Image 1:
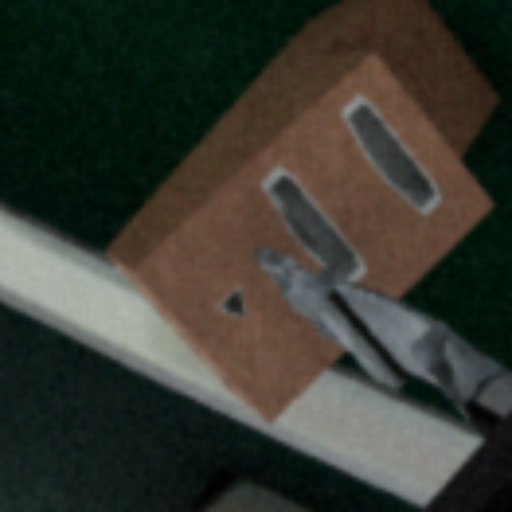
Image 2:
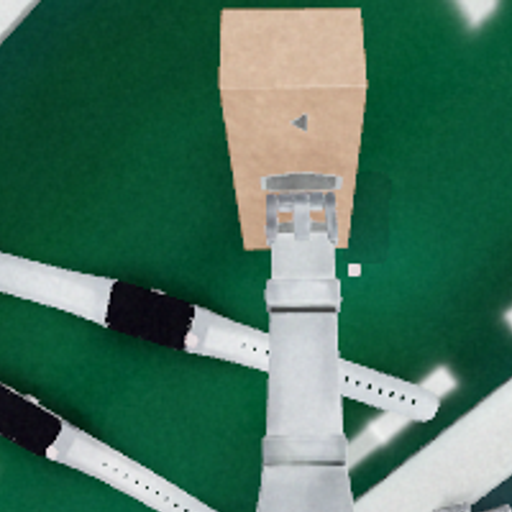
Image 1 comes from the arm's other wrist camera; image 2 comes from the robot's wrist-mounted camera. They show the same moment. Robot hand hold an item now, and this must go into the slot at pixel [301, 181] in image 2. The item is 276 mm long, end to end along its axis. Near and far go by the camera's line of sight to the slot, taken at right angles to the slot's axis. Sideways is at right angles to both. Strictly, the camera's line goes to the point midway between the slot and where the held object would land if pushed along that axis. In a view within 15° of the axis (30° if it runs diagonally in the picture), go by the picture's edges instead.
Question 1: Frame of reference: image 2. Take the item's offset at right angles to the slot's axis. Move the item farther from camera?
Yes
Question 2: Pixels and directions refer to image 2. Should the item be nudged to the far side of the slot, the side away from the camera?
Yes
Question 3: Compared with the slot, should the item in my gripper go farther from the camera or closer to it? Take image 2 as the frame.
It should go farther from the camera.
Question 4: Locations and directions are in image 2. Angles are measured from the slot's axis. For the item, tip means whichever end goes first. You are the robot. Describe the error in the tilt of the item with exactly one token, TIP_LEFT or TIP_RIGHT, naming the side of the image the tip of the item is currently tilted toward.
TIP_RIGHT
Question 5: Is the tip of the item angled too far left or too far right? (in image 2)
Too far right
